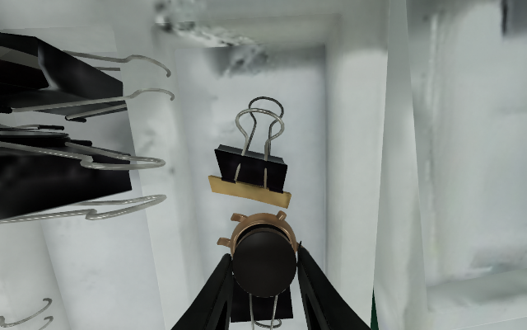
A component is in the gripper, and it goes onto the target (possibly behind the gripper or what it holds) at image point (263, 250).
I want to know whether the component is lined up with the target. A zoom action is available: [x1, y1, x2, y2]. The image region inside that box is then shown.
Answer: [190, 180, 310, 300]
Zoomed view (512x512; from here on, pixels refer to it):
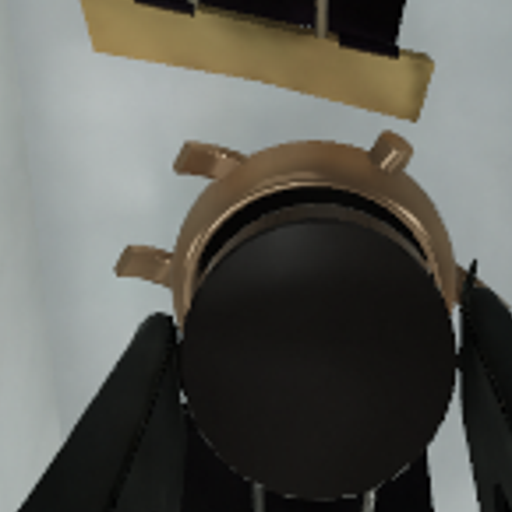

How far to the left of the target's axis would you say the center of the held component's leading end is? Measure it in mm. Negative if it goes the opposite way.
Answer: -0.6

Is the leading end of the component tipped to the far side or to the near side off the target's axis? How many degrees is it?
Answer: far side, 11 degrees

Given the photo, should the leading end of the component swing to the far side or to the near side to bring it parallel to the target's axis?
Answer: near side

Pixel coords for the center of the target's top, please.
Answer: x=313, y=299

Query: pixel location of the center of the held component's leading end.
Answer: x=318, y=331

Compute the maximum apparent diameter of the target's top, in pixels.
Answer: 277 px

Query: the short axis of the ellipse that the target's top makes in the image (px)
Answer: 251 px

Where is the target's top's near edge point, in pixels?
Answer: x=312, y=168

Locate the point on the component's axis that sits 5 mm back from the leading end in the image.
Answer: x=318, y=351

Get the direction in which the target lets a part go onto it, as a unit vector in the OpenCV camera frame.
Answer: [0.00, -0.15, 0.99]

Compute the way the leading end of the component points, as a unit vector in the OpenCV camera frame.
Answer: [0.01, 0.04, 1.00]

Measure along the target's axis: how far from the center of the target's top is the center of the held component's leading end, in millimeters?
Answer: 6.5 mm

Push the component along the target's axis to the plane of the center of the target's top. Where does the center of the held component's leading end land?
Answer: x=318, y=300

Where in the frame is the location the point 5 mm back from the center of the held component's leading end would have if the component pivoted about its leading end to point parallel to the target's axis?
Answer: x=318, y=358

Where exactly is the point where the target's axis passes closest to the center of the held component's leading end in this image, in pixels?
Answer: x=313, y=330
